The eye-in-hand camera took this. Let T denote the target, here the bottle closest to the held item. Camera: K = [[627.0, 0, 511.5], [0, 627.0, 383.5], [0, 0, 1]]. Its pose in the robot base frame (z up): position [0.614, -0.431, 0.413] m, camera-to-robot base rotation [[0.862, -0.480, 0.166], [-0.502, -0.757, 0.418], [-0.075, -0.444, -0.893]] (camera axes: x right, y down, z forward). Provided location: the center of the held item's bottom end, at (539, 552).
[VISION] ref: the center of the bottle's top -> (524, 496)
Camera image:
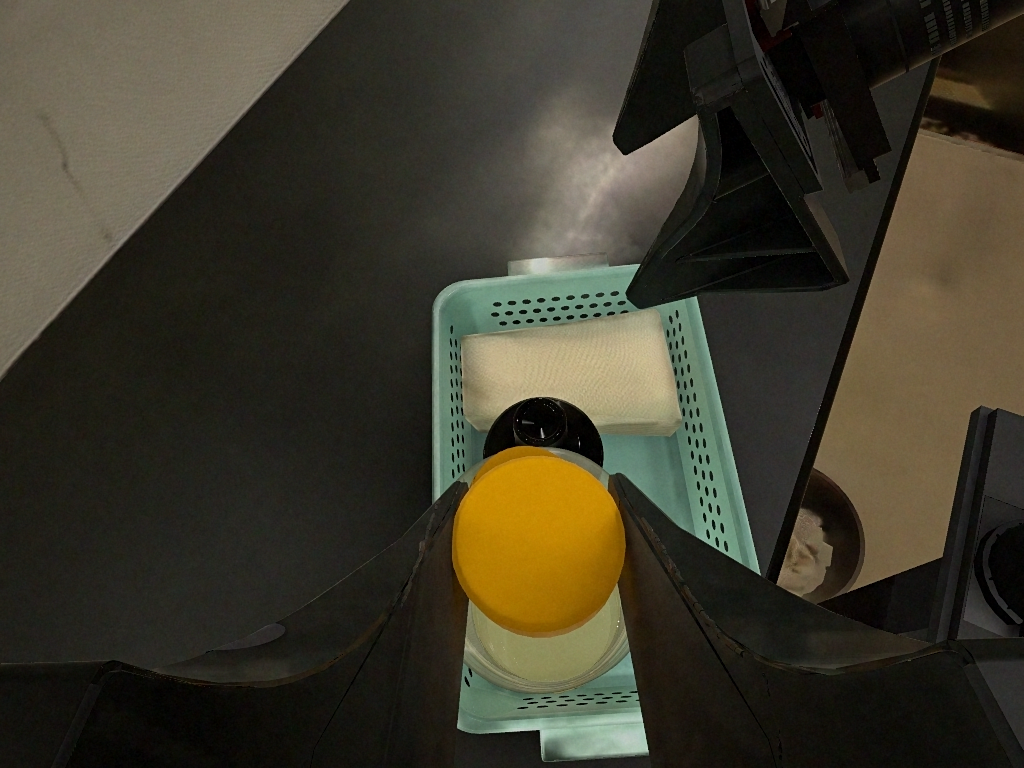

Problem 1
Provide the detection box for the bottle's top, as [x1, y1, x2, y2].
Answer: [469, 444, 580, 553]
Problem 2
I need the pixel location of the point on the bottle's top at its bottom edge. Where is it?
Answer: (524, 553)
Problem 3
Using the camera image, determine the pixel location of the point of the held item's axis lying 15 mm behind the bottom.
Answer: (536, 537)
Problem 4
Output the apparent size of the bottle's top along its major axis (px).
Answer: 111 px
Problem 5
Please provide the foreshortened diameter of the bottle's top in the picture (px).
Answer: 107 px
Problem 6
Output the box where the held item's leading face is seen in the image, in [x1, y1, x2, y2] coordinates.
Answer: [461, 476, 618, 637]
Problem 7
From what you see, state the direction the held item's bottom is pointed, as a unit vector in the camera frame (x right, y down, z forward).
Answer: [0.07, 0.44, 0.90]
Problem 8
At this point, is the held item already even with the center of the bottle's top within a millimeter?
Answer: no
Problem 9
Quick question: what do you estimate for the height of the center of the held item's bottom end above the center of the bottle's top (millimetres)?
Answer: 17.8 mm
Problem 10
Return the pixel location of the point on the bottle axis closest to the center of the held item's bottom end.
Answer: (519, 474)
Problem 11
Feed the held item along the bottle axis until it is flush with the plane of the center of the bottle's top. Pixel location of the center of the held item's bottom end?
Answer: (542, 568)
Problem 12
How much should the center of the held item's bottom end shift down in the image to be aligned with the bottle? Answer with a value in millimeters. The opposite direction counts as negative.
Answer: -17.1
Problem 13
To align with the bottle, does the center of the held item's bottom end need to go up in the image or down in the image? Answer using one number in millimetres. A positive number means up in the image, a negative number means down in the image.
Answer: +17.1
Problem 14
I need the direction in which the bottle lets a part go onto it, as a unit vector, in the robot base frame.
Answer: [0.00, 0.00, -1.00]
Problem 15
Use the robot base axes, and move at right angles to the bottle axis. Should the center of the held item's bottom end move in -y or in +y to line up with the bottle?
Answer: +y
